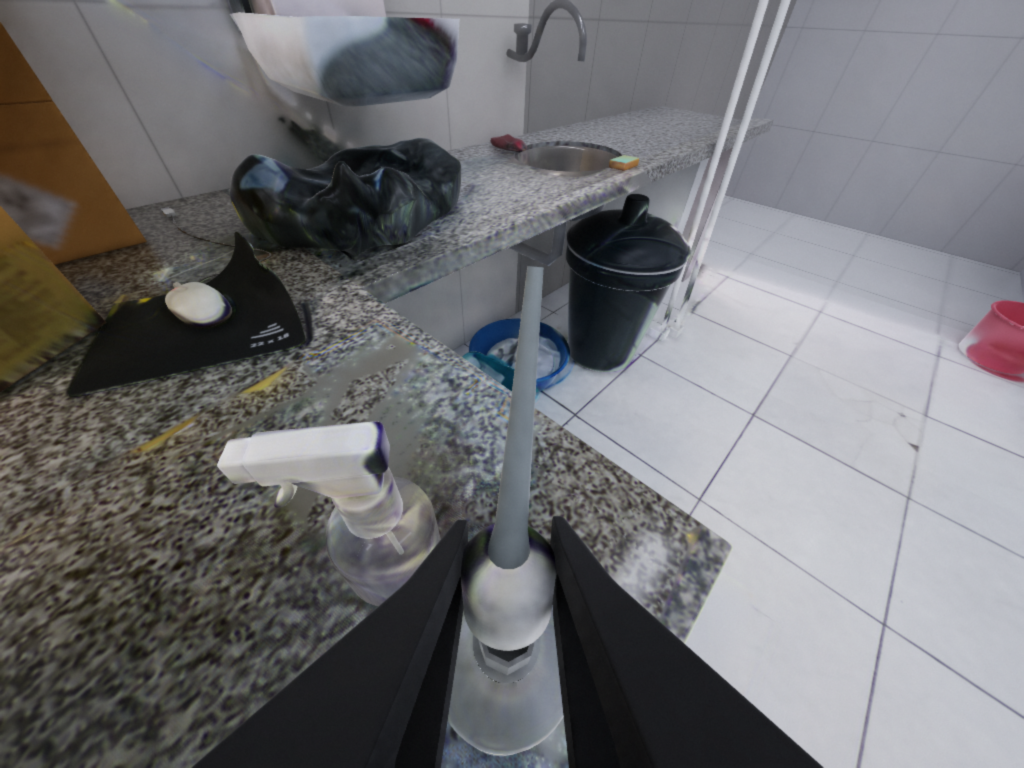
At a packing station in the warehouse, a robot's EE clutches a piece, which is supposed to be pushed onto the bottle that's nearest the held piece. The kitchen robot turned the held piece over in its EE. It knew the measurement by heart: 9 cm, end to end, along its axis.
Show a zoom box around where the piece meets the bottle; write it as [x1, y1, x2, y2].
[340, 410, 640, 710]
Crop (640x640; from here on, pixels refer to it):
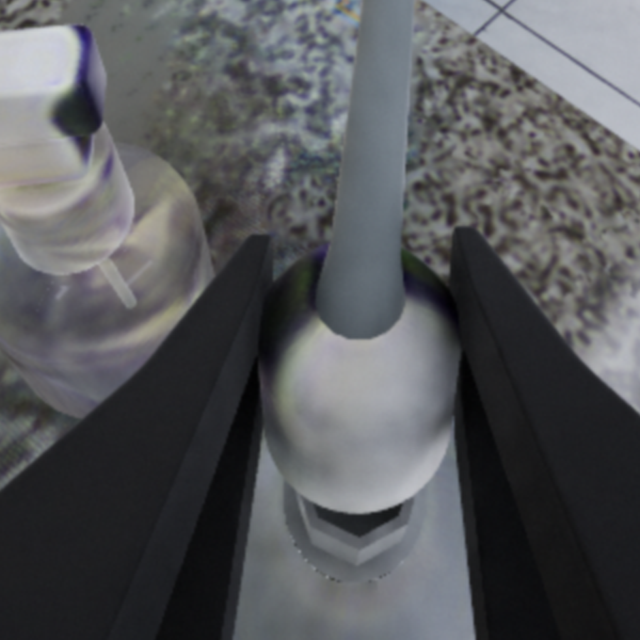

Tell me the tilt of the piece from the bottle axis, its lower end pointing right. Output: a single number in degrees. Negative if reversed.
1

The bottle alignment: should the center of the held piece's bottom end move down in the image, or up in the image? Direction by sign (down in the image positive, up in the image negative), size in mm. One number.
1.7

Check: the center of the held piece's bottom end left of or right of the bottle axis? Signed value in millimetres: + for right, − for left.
-0.7

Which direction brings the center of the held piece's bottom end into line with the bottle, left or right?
right

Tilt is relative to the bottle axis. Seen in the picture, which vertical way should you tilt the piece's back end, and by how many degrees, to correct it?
Down, 14°

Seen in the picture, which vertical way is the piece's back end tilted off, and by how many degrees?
Up, 14°
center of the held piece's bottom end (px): (357, 408)
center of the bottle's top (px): (357, 468)
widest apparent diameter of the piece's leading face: 191 px
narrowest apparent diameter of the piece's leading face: 188 px
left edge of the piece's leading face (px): (263, 408)
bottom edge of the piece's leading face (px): (357, 514)
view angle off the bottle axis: 12°
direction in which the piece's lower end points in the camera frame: [-0.02, 0.86, 0.51]
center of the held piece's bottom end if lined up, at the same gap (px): (362, 422)
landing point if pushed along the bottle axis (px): (353, 455)
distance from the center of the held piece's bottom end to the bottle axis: 1.8 mm
